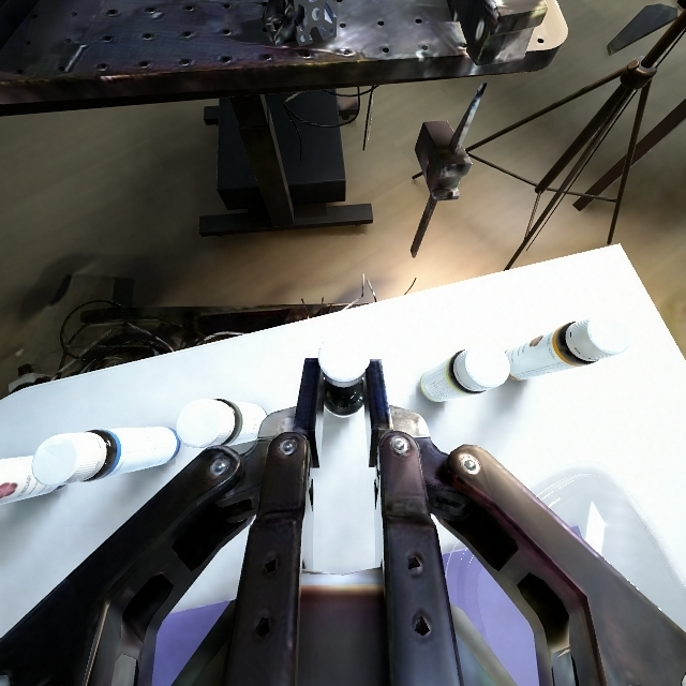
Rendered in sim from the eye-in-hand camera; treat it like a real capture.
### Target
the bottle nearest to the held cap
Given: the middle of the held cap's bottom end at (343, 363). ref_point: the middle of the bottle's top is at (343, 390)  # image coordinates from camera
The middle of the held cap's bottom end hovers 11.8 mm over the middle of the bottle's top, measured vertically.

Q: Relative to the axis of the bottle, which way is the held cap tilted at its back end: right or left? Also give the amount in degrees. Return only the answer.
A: right, 0.5°
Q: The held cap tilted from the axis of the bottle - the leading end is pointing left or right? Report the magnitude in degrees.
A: left, 0.5°
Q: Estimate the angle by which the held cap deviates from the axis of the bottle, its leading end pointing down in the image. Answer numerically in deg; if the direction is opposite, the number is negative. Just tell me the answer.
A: 0.1
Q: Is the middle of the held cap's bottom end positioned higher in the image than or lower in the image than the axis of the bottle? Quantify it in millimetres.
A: higher, 10.7 mm
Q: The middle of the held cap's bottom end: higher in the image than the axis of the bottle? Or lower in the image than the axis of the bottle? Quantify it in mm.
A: higher, 10.7 mm
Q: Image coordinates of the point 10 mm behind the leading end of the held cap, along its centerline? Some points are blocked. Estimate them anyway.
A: (343, 358)
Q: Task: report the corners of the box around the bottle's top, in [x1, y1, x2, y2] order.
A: [326, 373, 360, 407]
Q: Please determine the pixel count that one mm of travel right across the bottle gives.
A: 2.1
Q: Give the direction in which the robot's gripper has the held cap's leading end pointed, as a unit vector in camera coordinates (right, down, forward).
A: [-0.01, 0.26, 0.97]
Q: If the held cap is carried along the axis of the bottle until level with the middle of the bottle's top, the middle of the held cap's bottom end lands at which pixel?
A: (343, 367)
